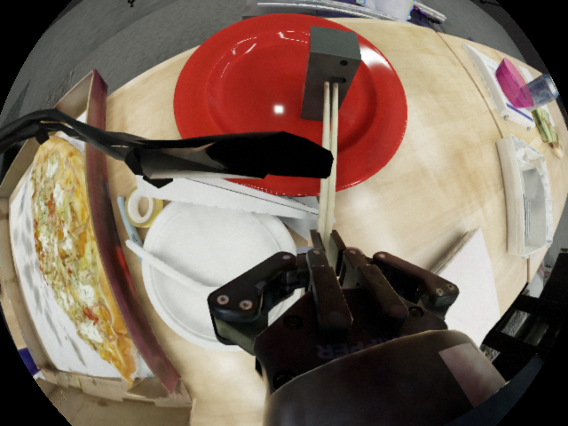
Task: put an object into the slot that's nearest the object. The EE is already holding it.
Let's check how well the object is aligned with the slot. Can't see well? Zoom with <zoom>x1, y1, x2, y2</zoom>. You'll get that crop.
<zoom>280, 40, 380, 140</zoom>
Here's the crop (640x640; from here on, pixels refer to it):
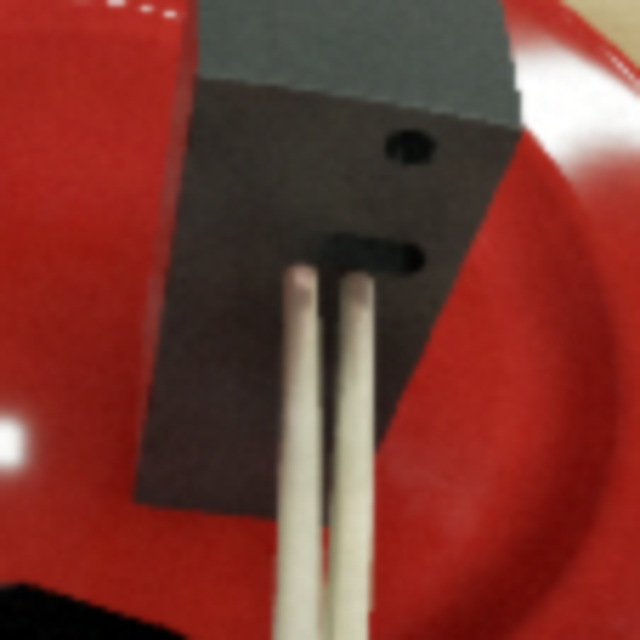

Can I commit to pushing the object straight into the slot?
No. Swing the object's rear end 2° right and 18° towards the camera, pivoting on its leading end. Move the object 5 mm right. Then slide it straight in.

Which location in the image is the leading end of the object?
[328, 271]

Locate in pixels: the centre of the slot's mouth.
[371, 254]

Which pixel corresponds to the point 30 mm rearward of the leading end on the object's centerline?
[325, 507]

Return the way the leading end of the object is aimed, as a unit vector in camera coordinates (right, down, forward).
[0.04, -0.97, -0.24]

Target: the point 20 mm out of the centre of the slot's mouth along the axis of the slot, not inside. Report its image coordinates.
[378, 383]

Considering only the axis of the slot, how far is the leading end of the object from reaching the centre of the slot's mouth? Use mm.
3 mm

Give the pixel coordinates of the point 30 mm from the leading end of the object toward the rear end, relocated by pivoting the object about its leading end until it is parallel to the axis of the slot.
[334, 476]

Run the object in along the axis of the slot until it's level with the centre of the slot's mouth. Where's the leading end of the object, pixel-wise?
[328, 253]

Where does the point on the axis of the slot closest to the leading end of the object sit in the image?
[372, 272]
